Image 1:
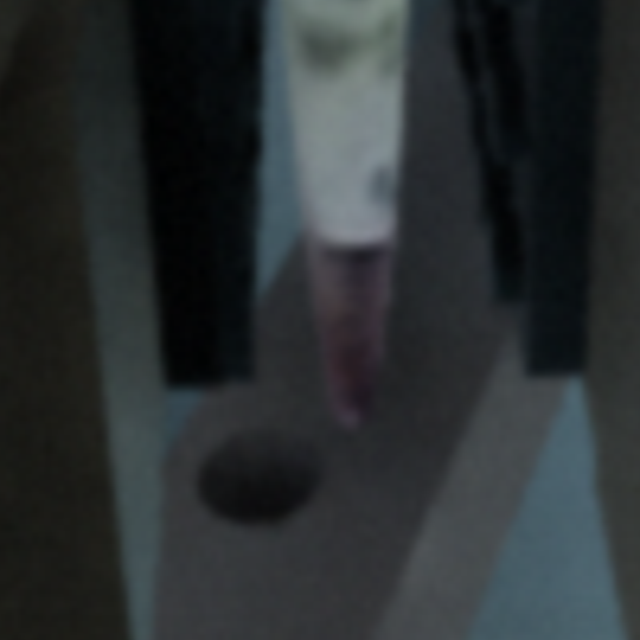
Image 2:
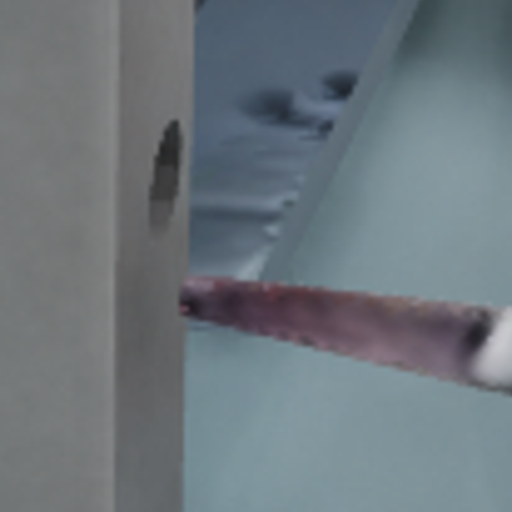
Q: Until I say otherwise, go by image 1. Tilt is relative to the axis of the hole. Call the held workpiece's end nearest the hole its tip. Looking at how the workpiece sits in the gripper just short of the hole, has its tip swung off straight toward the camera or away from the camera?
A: Its tip has swung 8° away from the camera.
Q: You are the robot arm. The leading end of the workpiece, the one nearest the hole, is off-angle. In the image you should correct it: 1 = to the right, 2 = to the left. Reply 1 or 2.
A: 1
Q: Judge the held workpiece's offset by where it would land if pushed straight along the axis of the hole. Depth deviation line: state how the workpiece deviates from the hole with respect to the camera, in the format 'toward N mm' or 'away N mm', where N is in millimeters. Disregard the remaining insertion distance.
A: away 1.6 mm
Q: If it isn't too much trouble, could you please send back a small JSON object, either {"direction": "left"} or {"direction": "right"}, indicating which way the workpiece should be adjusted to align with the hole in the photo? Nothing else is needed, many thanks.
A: {"direction": "left"}
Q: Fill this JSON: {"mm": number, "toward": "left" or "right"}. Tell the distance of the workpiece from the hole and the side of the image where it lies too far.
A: {"mm": 9.1, "toward": "right"}
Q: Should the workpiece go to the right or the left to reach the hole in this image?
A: The left
